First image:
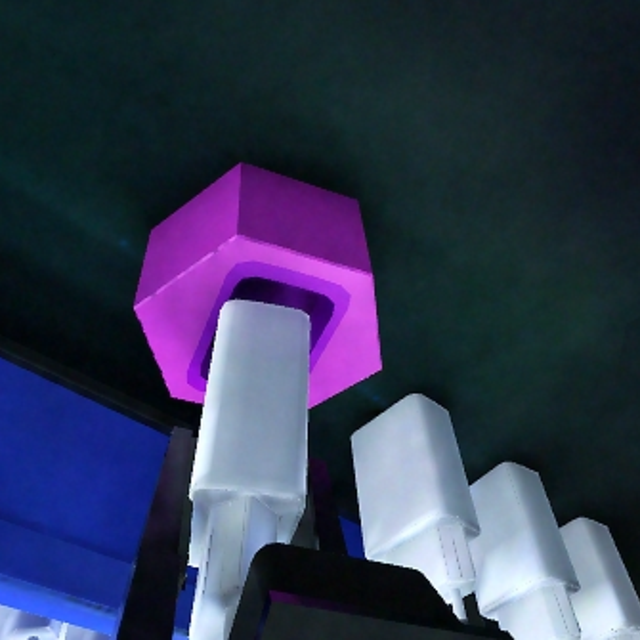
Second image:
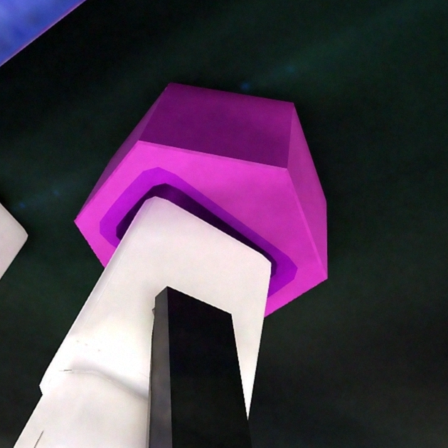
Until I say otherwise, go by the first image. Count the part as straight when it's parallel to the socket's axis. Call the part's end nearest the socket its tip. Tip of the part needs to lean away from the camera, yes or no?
Yes
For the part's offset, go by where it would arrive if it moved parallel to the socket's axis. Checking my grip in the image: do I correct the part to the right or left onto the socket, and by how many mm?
Right, 2.0 mm
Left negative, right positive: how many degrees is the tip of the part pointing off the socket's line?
4°
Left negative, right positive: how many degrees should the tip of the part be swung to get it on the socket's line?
-4°
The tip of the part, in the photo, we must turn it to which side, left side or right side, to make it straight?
left
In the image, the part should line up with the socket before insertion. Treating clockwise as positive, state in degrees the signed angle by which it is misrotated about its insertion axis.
-10°
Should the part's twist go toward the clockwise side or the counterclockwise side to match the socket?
clockwise
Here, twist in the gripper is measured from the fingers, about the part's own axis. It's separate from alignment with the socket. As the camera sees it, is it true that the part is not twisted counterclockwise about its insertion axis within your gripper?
No
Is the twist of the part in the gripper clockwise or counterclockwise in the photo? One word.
counterclockwise
